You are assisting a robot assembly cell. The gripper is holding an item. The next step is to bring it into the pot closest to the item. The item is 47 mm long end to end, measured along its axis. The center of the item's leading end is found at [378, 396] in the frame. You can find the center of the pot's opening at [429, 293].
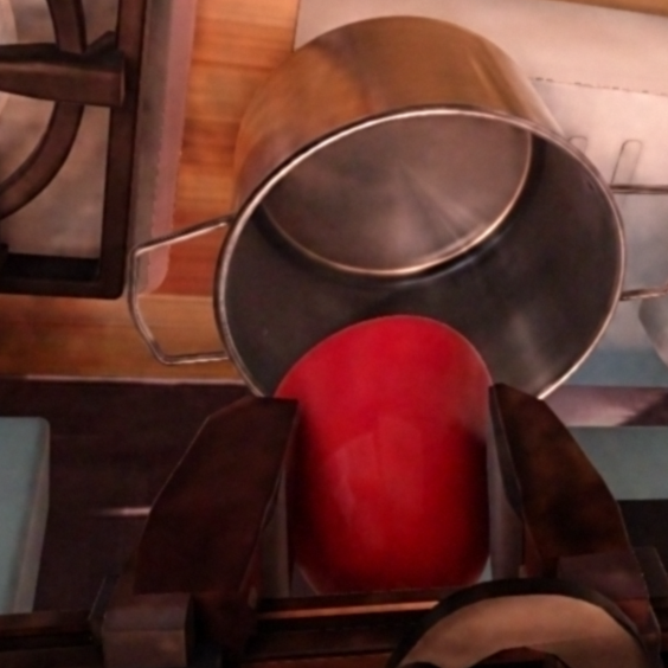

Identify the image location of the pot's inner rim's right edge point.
[618, 250]

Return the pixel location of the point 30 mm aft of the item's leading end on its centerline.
[397, 531]

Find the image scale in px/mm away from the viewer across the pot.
3.5

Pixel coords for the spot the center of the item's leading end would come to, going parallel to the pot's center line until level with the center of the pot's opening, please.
[361, 284]

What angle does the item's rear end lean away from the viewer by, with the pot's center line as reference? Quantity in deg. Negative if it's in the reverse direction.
+1

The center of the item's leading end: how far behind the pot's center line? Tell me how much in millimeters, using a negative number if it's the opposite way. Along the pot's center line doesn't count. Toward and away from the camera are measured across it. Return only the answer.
-7

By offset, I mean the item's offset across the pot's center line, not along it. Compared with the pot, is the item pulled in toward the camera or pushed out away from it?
Pulled in
